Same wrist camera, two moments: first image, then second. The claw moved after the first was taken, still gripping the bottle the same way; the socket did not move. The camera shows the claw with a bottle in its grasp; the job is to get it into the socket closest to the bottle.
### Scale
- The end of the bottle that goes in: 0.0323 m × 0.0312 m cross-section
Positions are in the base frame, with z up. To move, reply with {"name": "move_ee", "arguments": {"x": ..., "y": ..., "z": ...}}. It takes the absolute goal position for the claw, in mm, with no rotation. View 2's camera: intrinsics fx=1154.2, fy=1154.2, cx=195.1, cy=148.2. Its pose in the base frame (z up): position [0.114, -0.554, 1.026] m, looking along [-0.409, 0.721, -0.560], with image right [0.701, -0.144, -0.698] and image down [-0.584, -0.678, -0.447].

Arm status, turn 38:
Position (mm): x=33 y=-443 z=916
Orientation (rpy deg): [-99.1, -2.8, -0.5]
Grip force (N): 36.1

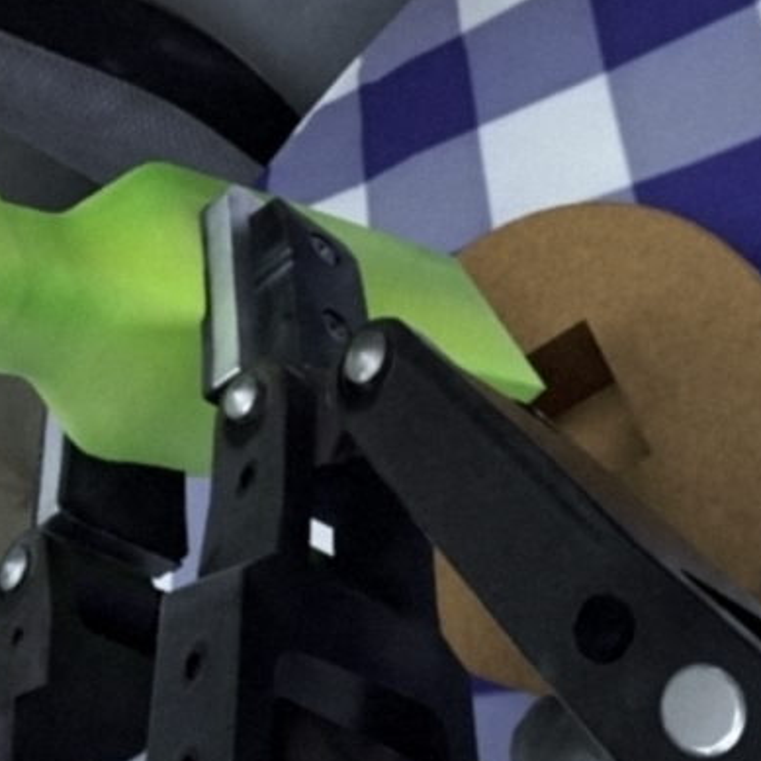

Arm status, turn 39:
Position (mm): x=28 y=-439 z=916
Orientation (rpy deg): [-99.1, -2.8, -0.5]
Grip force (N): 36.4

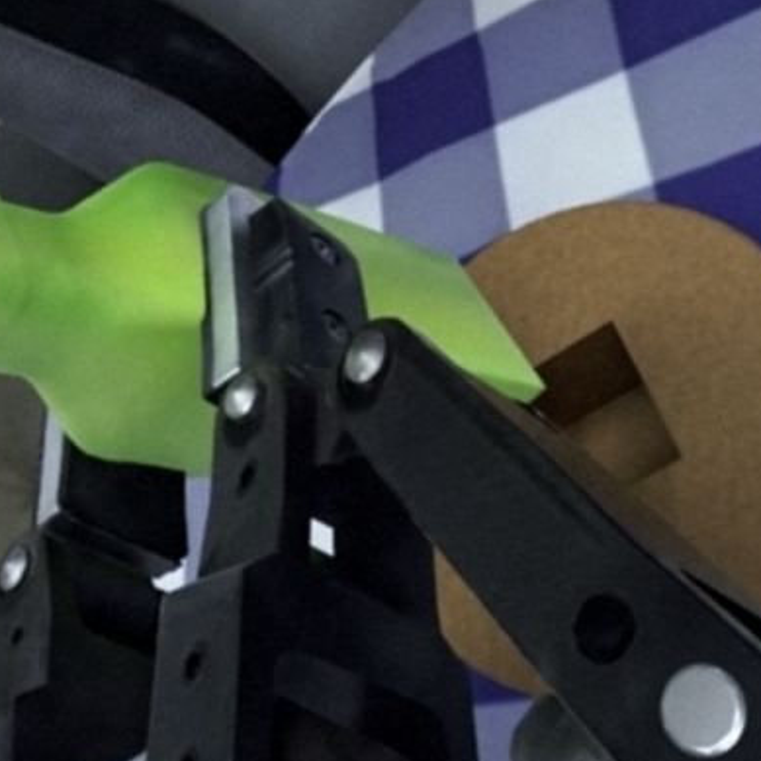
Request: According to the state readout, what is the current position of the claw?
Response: x=28 y=-439 z=916
